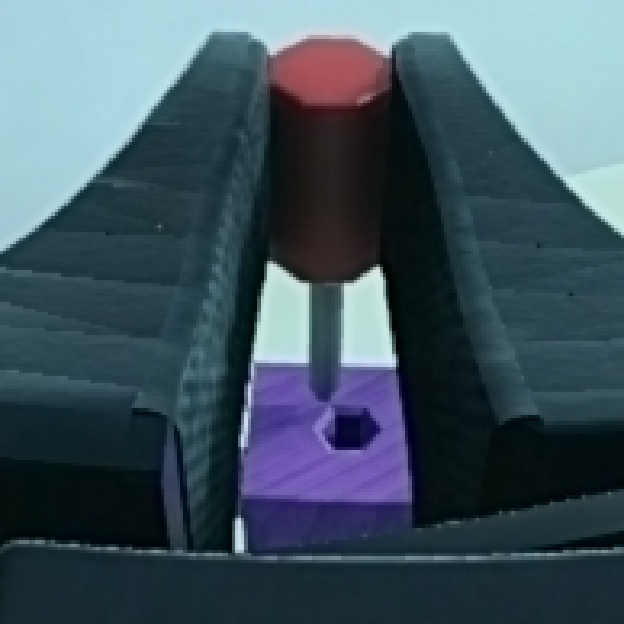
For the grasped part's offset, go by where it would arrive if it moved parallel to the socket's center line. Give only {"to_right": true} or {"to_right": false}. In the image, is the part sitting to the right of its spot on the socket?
{"to_right": false}

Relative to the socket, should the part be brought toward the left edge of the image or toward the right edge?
It should be brought toward the right edge.

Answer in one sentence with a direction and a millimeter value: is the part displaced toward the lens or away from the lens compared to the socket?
It is displaced 2.9 mm away from the lens.

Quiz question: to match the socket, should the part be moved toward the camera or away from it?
Toward it

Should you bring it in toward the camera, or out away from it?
In toward the camera
